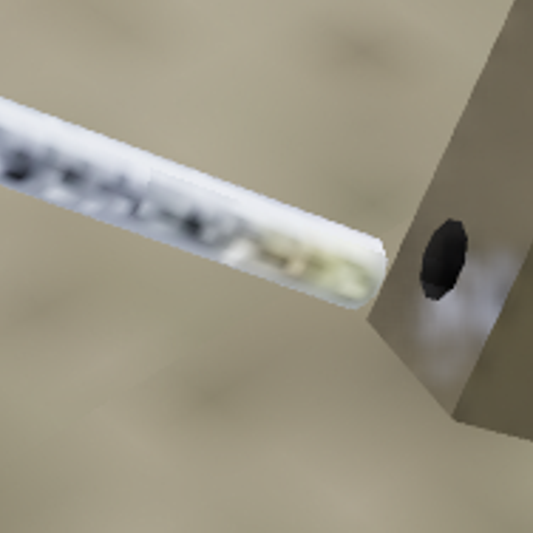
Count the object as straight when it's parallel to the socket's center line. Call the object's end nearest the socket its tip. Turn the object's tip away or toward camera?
toward

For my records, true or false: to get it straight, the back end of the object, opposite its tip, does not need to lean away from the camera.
False

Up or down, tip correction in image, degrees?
Up 3°

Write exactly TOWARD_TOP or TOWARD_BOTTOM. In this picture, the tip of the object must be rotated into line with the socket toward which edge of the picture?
TOWARD_TOP

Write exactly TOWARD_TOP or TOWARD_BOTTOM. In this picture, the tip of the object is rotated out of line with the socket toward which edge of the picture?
TOWARD_BOTTOM

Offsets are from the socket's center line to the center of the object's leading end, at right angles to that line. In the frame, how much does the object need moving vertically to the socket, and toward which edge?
3 mm, toward the top edge

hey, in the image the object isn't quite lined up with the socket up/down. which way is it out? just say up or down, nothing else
down

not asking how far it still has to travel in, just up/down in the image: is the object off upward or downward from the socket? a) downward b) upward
a

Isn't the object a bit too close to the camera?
No

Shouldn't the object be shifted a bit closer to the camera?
Yes
